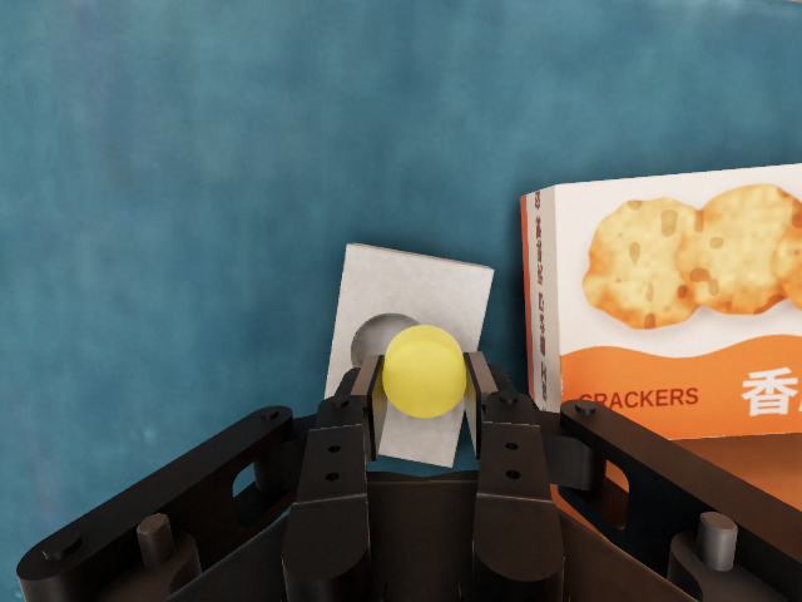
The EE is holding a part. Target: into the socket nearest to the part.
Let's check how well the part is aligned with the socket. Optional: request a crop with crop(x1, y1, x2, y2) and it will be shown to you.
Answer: crop(320, 200, 540, 420)
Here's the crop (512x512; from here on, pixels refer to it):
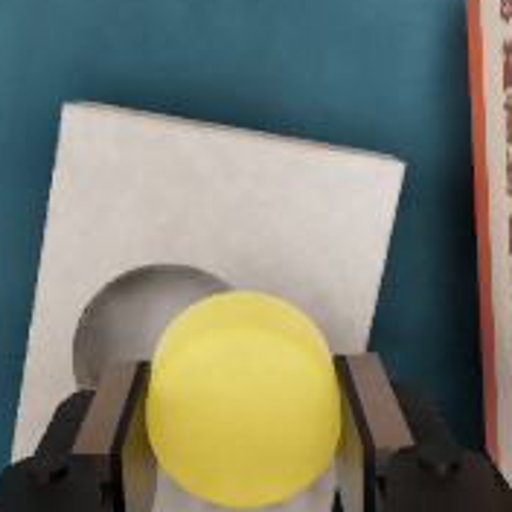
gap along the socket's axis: 11.6 mm
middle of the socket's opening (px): (168, 358)
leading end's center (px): (242, 378)
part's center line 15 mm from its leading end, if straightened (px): (242, 408)

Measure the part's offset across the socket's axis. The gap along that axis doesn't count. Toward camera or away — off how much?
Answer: 1.7 mm toward the camera.

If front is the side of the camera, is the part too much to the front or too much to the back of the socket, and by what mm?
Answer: Too much to the front, 1.7 mm.
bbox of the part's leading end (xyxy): [151, 291, 332, 461]
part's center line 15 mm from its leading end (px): (243, 414)

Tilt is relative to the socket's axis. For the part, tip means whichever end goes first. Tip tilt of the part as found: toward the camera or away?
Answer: As found, the tip is tilted 3° toward the camera.

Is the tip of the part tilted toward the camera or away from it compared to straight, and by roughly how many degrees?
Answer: Toward the camera, 3°
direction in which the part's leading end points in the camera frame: [0.04, -0.23, 0.97]
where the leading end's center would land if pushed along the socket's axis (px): (241, 357)
